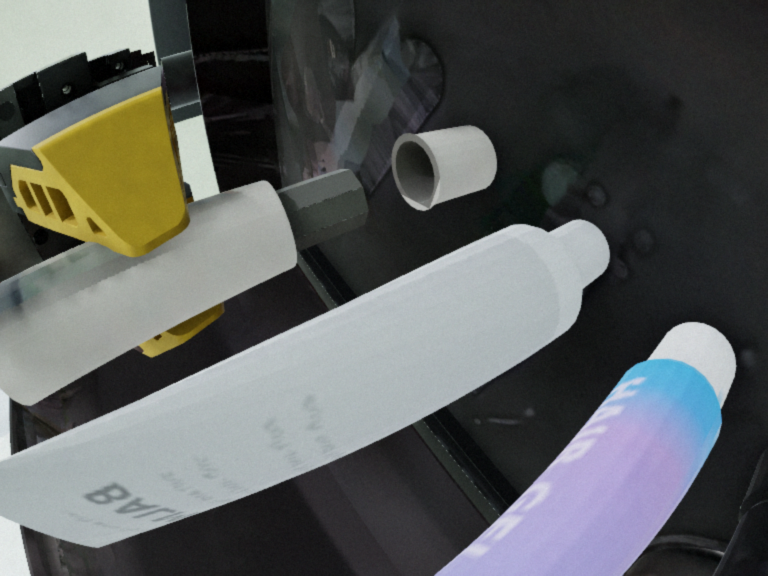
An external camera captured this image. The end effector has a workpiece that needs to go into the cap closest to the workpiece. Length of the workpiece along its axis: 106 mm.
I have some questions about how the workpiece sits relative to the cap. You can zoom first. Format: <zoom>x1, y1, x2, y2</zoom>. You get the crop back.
<zoom>100, 30, 460, 390</zoom>
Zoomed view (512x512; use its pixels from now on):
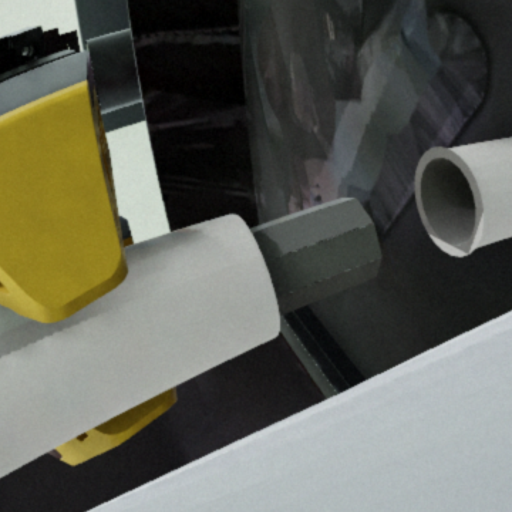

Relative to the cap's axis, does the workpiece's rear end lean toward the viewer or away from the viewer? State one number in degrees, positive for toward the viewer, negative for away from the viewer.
-1

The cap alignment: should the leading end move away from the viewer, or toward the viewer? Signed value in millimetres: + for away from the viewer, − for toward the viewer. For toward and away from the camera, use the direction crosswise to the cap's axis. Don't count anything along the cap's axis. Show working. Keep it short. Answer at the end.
Leading end at (359, 236), cap at (447, 202)
Gap along the axis ≈ 19.2 mm
Pushed straight in, it lands at (437, 212)
Its miss has a component of 12.0 px away from the viewer
Scale that way ≈ 2.64 px/mm
Offset = 12.0 / 2.64 = 4.5 mm
Final answer: -4.5

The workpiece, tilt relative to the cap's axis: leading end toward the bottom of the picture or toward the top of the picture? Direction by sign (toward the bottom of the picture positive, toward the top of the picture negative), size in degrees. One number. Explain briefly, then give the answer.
Leading end at (359, 236)
50 mm back along its center line: (112, 331)
If it were straight, that would be at (110, 327)
The difference has a component of 4.1 px toward the bottom of the picture
At about 5.72 px/mm, that's 4.1 / 5.72 = 0.7 mm
Its rear end leans asin(0.7 / 50) = 1° that way, so its leading end points toward the top of the picture
Final answer: -1

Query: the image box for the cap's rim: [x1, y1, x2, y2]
[420, 157, 476, 245]

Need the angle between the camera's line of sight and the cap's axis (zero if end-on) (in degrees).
56

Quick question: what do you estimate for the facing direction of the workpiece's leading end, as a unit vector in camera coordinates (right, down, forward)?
[0.83, -0.39, 0.39]

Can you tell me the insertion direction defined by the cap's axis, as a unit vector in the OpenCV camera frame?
[0.83, -0.38, 0.40]

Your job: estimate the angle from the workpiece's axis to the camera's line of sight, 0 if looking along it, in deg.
66
